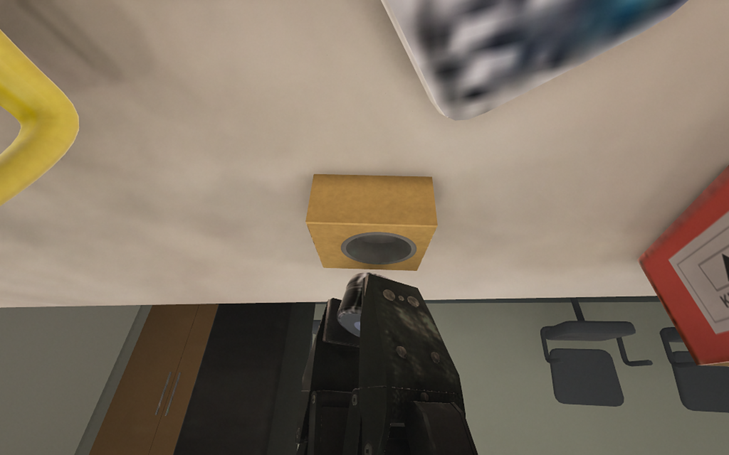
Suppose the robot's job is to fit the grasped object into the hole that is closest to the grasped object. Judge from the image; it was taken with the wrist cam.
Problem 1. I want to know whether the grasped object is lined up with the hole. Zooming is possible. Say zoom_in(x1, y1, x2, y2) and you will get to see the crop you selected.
zoom_in(330, 210, 450, 330)
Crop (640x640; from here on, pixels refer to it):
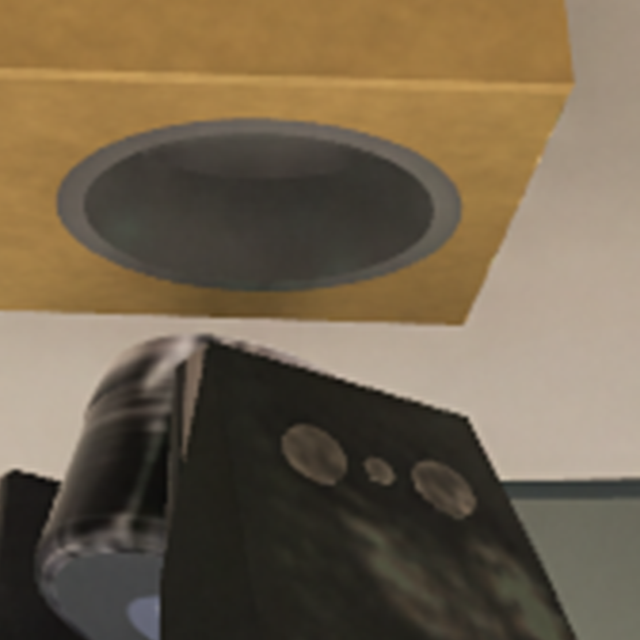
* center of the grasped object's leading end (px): (255, 435)
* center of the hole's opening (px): (258, 215)
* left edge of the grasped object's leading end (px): (99, 394)
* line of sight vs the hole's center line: 65°
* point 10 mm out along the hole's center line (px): (256, 314)
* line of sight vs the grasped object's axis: 60°
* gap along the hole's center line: 0.018 m
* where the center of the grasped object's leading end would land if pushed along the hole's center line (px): (257, 264)
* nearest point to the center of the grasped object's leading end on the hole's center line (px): (255, 397)

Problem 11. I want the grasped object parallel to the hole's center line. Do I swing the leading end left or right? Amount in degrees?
15° left

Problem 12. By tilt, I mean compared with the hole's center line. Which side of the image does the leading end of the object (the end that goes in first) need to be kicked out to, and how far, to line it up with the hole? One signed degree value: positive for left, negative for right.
15°

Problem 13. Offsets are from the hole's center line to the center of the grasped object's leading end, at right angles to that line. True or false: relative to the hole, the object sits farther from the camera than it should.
True

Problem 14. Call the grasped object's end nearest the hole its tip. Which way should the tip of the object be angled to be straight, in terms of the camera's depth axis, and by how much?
Toward the camera, 15°
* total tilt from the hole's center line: 21°
